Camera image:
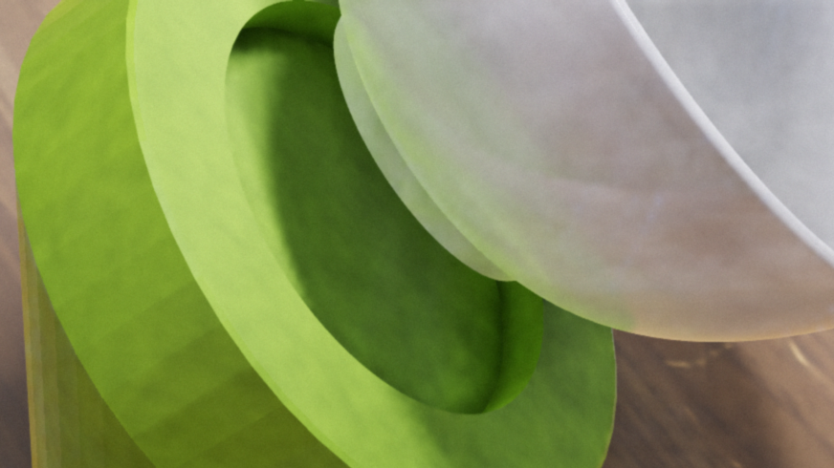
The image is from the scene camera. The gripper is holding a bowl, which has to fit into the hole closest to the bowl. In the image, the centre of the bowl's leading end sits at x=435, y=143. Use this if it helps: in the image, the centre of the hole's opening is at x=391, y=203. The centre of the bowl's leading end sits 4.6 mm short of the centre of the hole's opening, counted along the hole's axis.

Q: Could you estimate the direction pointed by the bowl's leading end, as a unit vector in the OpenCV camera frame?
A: [-0.78, 0.50, 0.38]
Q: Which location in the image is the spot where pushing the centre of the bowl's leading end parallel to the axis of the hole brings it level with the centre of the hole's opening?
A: x=417, y=155
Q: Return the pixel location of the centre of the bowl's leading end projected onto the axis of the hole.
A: x=410, y=191
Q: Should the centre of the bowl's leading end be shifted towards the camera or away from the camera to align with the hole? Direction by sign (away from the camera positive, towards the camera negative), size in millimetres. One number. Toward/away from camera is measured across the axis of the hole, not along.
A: -17.0
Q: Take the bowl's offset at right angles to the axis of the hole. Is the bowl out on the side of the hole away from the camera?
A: Yes
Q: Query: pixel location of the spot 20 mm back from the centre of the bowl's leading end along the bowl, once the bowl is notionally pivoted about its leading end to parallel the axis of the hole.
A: x=517, y=92
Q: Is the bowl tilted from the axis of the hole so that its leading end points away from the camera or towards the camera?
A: Towards
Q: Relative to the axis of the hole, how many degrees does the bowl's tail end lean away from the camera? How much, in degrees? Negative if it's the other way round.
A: +8
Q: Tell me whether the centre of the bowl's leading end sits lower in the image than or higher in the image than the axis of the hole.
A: Higher
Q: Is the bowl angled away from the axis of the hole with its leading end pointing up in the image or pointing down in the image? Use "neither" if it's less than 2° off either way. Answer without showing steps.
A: neither
